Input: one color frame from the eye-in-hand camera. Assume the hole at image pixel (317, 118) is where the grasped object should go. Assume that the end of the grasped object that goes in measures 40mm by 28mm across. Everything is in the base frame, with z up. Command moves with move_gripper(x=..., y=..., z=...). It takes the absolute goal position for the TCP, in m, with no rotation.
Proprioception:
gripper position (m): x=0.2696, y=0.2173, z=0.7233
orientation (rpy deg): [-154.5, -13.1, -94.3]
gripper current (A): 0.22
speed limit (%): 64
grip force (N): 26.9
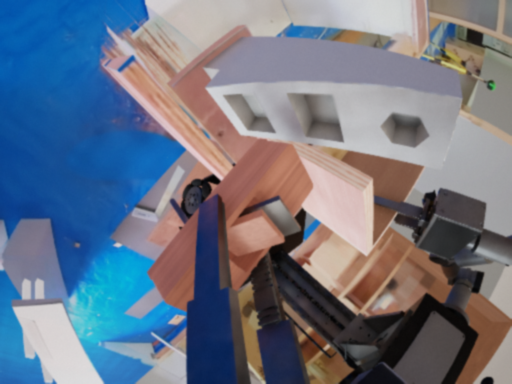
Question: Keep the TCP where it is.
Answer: move_gripper(x=0.2696, y=0.2173, z=0.7233)
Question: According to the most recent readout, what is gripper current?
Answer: 0.22 A
